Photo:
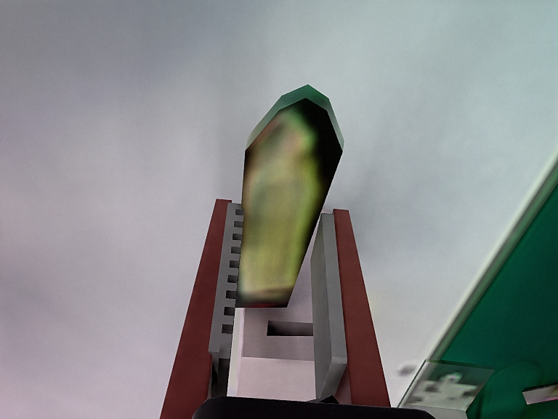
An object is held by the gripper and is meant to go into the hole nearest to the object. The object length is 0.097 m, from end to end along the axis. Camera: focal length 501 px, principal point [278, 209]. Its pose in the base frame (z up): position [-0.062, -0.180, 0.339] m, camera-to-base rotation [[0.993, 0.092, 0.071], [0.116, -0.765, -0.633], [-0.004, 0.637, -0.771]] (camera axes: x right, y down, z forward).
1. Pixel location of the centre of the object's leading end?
[261, 303]

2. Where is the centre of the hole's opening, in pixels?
[297, 329]

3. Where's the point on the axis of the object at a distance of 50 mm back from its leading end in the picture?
[275, 226]

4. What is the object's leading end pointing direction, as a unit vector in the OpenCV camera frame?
[-0.10, 0.55, 0.83]

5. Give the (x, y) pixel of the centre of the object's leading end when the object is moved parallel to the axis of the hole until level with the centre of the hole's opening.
[260, 306]

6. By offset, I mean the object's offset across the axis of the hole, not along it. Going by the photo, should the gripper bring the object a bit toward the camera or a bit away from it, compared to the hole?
A bit toward the camera, 6.9 mm.

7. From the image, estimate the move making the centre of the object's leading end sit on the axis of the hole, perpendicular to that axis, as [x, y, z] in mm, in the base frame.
[12.3, 0.0, 8.8]

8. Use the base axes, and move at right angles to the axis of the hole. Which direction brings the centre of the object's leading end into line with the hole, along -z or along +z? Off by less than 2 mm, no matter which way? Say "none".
+z

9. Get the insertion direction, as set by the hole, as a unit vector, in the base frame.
[0.00, -1.00, 0.00]

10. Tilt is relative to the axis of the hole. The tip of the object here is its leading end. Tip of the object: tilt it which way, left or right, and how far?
2° to the right

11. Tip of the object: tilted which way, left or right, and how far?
2° to the left

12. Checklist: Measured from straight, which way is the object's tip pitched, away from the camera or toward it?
The tip is pitched 17° away from the camera.

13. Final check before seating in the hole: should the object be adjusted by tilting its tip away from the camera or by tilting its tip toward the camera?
It should be adjusted by tilting its tip 17° toward the camera.
